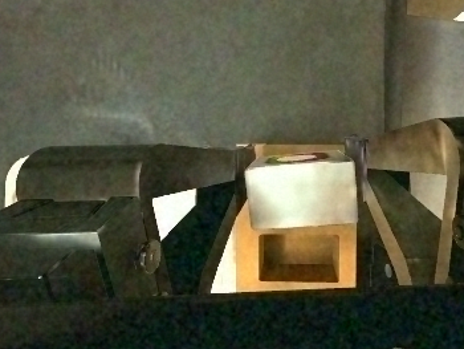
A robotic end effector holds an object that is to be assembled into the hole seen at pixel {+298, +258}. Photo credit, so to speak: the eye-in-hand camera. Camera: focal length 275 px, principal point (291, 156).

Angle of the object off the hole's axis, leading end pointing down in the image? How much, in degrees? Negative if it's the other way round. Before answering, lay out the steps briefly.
Leading end at (299, 175)
30 mm back along its center line: (300, 191)
If it were straight, that would be at (301, 183)
The difference has a component of 8.4 px down in the image
At about 2.82 px/mm, that's 8.4 / 2.82 = 3.0 mm
Its rear end leans asin(3.0 / 30) = 6° that way, so its leading end points up in the image
Answer: -6

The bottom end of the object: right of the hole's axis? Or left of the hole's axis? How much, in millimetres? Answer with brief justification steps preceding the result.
Leading end at (299, 175), hole at (298, 258)
Gap along the axis ≈ 9.6 mm
Pushed straight in, it lands at (299, 173)
Its miss has a component of 0.4 px right
Scale that way ≈ 2.0 px/mm
Offset = 0.4 / 2.0 = 0.2 mm
Answer: right, 0.2 mm

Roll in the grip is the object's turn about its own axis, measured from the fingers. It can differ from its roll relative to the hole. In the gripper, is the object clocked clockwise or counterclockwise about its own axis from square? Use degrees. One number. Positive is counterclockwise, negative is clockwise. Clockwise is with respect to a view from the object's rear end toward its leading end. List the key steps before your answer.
Across its leading end, its midline runs from (259, 178) to (340, 172)
Square in the fingers, that would run from (259, 177) to (340, 173)
So it's rolled about 2° counterclockwise
Answer: 2

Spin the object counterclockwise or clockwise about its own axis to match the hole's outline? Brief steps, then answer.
Across its leading end, its midline runs from (259, 178) to (340, 172)
Matched to the hole, that would run from (259, 175) to (340, 175)
So it's rolled about 5° counterclockwise
Answer: clockwise

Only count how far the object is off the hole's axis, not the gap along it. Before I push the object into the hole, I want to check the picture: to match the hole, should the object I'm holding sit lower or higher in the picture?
lower

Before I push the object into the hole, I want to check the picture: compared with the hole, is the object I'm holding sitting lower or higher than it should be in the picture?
higher
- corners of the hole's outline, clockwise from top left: (258, 233), (339, 234), (338, 282), (258, 281)
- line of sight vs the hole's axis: 22 degrees
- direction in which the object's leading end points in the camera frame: [0.02, -0.13, 0.99]
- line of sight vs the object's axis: 11 degrees
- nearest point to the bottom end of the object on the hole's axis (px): (299, 266)
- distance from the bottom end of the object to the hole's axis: 42.4 mm
